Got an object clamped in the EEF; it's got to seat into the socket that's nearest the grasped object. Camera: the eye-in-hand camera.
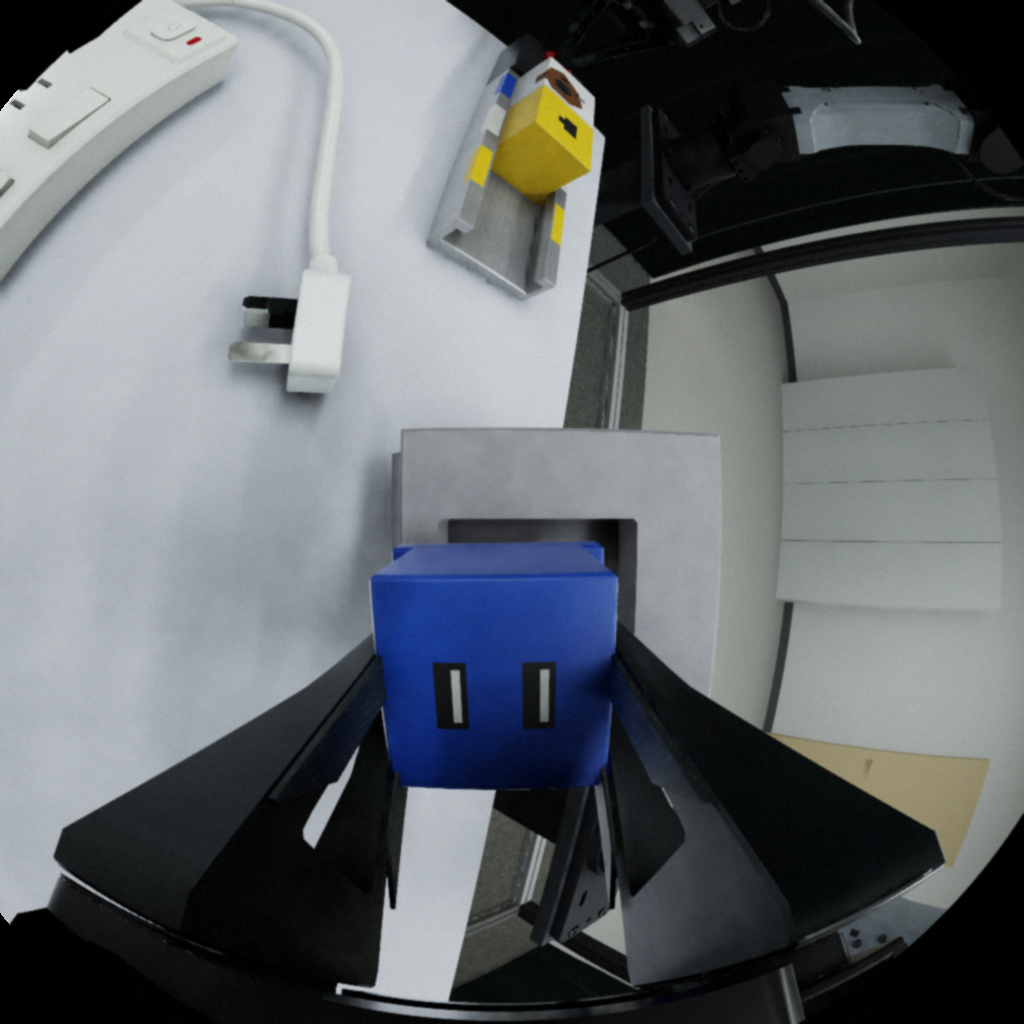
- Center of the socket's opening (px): (538, 604)
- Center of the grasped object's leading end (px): (499, 624)
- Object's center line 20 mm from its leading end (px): (497, 651)
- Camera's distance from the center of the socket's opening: 12.6 cm
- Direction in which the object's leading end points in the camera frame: [-0.01, -0.06, 1.00]
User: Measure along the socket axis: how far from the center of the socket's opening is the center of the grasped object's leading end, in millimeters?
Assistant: Unclear from nearly end-on: probably 0 to 12 mm. A side view would settle it.
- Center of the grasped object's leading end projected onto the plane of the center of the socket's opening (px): (499, 622)
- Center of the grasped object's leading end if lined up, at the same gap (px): (539, 606)
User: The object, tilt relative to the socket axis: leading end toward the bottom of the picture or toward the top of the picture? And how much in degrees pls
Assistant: 3° up
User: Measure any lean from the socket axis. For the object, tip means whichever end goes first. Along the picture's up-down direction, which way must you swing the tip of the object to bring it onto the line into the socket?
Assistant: Downward
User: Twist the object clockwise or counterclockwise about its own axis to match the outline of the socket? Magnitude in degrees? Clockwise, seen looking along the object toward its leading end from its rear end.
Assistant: 1° clockwise
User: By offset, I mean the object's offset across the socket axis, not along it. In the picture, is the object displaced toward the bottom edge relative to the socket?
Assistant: Yes
